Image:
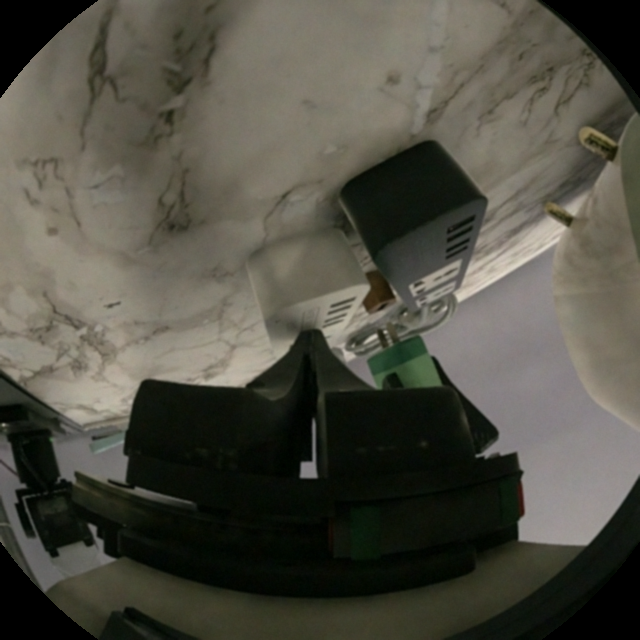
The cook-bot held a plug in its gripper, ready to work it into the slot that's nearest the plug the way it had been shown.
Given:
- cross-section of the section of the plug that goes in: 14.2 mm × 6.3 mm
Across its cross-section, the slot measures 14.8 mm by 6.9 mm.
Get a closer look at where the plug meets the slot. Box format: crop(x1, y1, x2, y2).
crop(320, 280, 430, 390)
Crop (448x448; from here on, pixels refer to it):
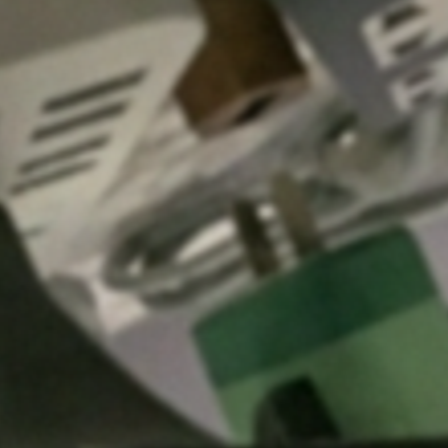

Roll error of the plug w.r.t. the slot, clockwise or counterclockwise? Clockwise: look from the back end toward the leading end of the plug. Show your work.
Across its leading end, its midline runs from (245, 189) to (267, 182)
Matched to the slot, that would run from (243, 190) to (269, 181)
So it's rolled about 13° clockwise
Final answer: Clockwise

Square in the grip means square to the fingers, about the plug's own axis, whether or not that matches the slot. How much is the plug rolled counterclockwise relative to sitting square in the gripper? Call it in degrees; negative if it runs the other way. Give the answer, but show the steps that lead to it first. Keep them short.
Across its leading end, its midline runs from (245, 189) to (267, 182)
Square in the fingers, that would run from (243, 190) to (269, 181)
So it's rolled about 11° clockwise
Final answer: -11

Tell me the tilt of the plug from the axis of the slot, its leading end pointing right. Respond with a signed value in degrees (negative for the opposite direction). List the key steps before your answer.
Leading end at (256, 186)
30 mm back along its center line: (324, 346)
If it were straight, that would be at (326, 345)
The difference has a component of 1.7 px left
At about 5.87 px/mm, that's 1.7 / 5.87 = 0.3 mm
Its back end leans asin(0.3 / 30) = 1° that way, so its leading end points right
Final answer: 1

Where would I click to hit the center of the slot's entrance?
(254, 109)

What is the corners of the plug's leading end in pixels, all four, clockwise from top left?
(223, 204), (267, 174), (290, 167), (246, 197)

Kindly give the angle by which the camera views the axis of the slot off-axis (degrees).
78°

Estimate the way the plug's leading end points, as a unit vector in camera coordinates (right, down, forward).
[-0.35, -0.90, 0.26]

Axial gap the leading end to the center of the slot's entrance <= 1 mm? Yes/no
No

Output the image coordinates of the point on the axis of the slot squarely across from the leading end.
(284, 175)

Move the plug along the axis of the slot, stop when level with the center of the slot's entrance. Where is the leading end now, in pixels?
(226, 119)

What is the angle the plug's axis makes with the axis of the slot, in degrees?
1°
